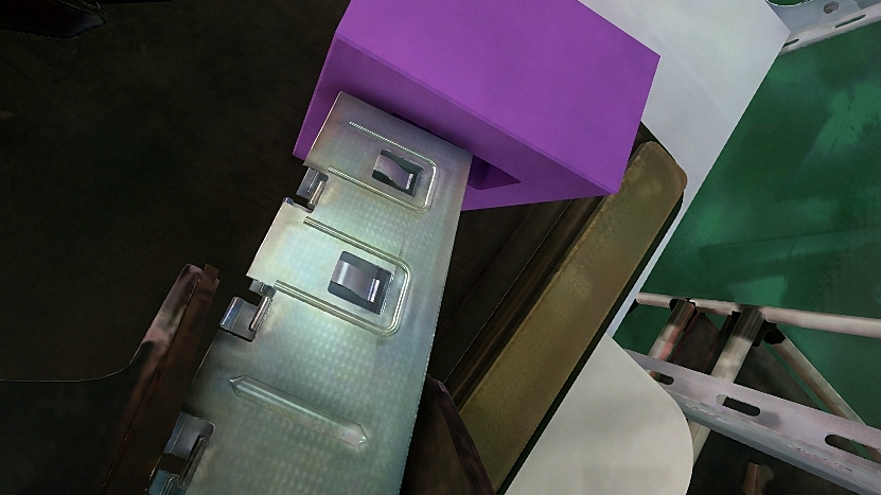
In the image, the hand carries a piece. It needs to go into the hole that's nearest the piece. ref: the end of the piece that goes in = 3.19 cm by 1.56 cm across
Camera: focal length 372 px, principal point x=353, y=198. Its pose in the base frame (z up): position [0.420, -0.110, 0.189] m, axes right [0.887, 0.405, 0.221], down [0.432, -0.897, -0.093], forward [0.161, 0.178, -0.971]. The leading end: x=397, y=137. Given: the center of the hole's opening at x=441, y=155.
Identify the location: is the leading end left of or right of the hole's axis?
left
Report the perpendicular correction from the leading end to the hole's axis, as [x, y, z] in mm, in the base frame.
[13.2, 0.0, -4.4]
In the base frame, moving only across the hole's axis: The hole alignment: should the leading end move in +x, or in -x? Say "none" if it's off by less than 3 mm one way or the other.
+x
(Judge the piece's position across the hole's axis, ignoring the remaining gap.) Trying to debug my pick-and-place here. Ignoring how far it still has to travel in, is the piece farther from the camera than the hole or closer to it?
Closer
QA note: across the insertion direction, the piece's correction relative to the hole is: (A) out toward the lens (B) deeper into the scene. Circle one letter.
B
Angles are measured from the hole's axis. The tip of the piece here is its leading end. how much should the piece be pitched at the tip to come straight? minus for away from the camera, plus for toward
+18°
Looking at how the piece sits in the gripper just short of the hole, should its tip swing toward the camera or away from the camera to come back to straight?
Its tip should swing 18° toward the camera.
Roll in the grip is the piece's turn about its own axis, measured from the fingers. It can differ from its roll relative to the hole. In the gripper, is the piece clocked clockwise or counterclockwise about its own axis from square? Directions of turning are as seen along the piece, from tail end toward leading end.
counterclockwise
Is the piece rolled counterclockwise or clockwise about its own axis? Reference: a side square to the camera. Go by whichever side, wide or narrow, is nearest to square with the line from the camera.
clockwise
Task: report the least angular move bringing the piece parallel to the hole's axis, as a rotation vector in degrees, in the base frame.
[18, 0, 2]
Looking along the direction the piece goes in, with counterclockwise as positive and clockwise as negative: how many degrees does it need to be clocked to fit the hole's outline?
-7°
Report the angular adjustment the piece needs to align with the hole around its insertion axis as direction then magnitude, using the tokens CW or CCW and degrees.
CW 7
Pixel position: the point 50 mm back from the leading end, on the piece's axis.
x=310, y=358
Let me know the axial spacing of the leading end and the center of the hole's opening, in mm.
2.9 mm
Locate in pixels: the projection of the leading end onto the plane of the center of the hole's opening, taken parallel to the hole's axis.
x=401, y=126
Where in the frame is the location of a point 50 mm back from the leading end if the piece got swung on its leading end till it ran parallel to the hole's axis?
x=303, y=348
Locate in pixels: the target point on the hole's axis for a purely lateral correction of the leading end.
x=437, y=166
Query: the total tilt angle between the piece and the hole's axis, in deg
18 degrees
